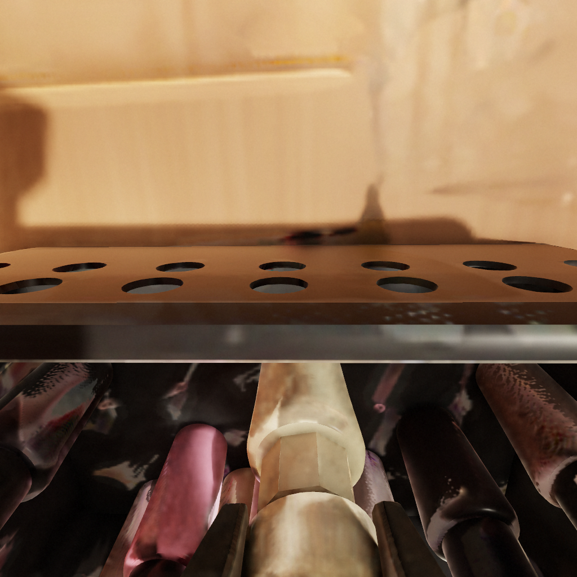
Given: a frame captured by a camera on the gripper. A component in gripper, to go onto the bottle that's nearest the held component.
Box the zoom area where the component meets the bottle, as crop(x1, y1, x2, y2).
crop(190, 367, 400, 577)
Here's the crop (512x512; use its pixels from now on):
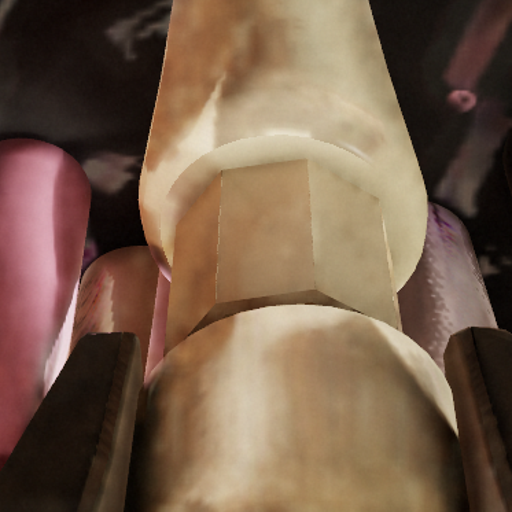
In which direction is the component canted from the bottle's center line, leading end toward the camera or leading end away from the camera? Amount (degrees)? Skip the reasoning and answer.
Away, 4°
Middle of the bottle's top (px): (288, 383)
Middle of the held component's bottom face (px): (293, 422)
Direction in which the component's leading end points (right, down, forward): [0.02, -0.32, 0.95]
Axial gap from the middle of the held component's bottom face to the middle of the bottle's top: 3.8 mm
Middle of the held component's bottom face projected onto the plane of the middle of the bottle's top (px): (292, 384)
